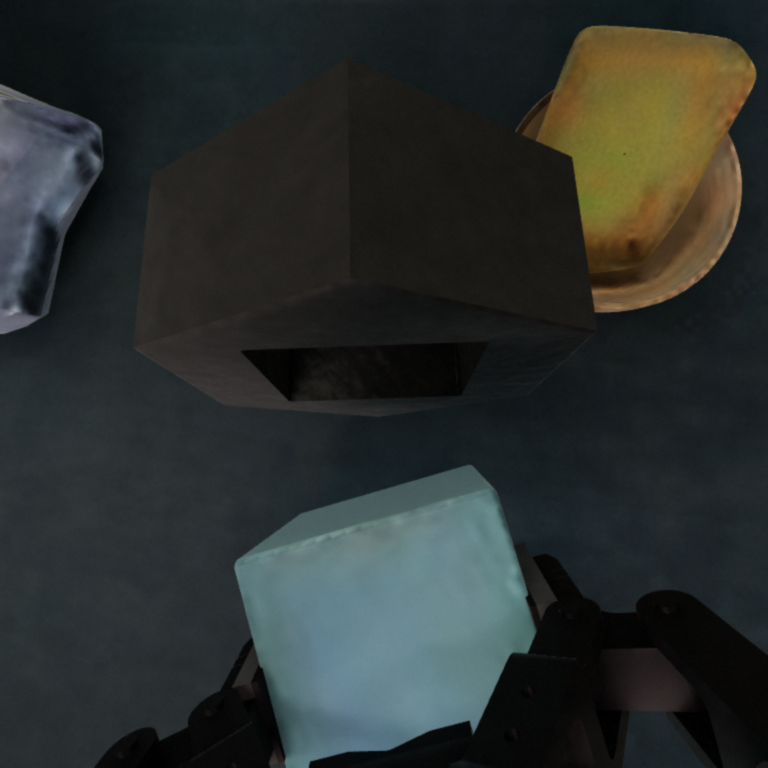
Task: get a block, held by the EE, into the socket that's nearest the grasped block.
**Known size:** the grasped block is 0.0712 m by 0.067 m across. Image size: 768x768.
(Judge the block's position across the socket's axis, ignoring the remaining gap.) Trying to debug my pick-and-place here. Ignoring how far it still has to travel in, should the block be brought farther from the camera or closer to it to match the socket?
Farther

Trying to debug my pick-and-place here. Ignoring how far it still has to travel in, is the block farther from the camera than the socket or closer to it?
Closer

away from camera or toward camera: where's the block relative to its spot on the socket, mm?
toward camera, 3.9 mm

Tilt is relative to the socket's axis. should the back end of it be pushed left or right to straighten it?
left

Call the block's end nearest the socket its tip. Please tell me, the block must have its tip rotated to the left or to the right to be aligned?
To the right.

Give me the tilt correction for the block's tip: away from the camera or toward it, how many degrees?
Away from the camera, 9°
